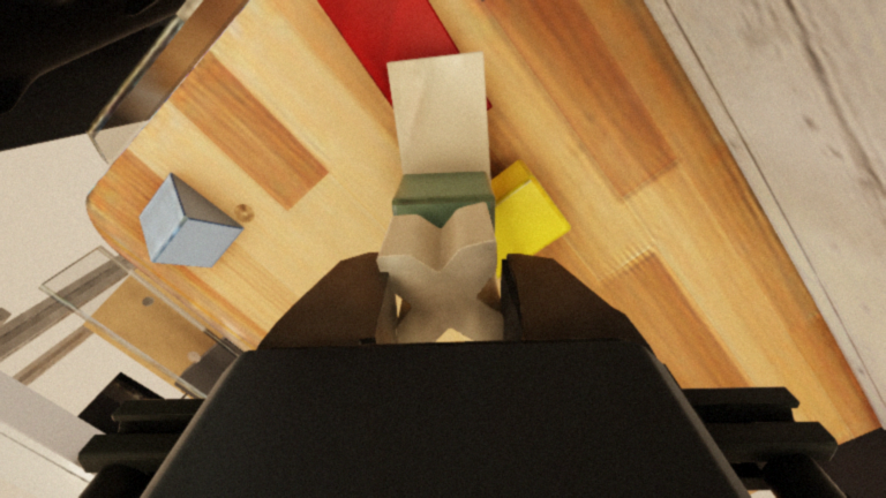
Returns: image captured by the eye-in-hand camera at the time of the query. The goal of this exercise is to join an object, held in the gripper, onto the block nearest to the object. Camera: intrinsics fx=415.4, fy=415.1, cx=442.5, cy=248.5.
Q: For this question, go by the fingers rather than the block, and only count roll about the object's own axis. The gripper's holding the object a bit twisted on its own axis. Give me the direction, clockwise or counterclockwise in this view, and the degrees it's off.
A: Counterclockwise, 7°
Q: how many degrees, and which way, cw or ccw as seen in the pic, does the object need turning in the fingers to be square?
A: 7° cw
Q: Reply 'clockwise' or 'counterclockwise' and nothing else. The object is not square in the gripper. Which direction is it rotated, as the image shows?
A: counterclockwise
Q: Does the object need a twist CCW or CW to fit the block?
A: It needs a 7° twist CW.
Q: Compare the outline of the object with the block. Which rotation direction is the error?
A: Counterclockwise
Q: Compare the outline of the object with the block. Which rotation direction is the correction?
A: Clockwise
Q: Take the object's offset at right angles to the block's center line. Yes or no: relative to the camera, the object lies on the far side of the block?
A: No
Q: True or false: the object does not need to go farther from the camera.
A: False
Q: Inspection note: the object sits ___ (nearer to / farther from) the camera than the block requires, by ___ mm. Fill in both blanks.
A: Nearer to, 3 mm
